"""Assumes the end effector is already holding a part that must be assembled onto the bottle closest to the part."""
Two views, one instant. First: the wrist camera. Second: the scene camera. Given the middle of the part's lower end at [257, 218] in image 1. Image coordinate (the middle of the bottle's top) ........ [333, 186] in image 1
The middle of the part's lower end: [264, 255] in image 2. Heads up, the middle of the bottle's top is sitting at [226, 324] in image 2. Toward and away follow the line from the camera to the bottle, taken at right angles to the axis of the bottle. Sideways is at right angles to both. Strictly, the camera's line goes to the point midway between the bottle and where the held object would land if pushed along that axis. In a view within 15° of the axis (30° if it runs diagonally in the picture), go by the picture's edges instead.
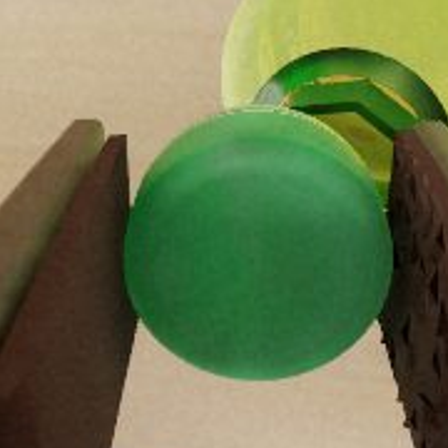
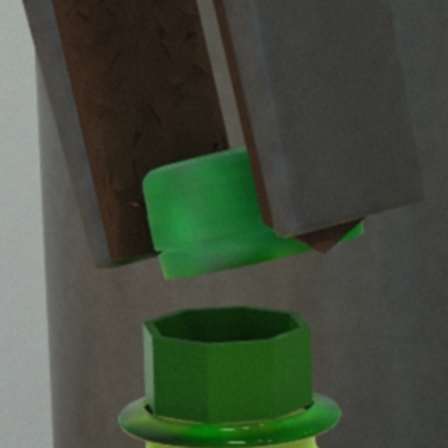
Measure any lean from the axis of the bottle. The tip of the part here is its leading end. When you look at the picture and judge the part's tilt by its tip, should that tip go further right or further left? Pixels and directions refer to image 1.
The tip should go further right.
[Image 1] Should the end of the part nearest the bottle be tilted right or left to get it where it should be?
right
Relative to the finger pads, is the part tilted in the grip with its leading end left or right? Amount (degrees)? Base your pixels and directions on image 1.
1° right
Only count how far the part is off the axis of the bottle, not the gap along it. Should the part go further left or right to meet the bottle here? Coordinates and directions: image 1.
right
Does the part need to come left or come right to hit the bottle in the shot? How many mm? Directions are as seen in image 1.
Right, 6.9 mm
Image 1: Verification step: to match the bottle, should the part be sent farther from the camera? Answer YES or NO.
NO
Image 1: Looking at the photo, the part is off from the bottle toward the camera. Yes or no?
No
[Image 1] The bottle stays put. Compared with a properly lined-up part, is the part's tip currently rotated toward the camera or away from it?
The tip is rotated 7° away from the camera.
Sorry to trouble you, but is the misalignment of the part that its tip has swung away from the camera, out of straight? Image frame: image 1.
Yes
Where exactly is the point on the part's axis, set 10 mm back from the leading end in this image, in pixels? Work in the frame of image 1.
[258, 254]
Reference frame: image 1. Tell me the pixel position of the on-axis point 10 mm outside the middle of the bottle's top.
[321, 216]
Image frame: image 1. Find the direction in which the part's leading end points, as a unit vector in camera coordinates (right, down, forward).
[-0.02, -0.46, 0.89]
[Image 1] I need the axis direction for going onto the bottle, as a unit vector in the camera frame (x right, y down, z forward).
[0.22, -0.48, 0.85]
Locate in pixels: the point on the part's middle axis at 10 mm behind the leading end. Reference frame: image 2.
[248, 186]
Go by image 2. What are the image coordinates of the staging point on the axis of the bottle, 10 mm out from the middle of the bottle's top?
[223, 256]
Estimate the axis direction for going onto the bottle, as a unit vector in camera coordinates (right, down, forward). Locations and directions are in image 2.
[0.04, 0.98, 0.21]
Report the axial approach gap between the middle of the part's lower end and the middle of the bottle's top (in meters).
0.0112
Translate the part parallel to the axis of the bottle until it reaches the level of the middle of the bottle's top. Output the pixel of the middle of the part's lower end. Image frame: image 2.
[266, 331]
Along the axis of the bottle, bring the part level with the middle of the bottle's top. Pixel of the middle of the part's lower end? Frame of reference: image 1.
[277, 184]
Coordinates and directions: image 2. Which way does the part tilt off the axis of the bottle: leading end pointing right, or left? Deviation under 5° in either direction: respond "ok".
Right
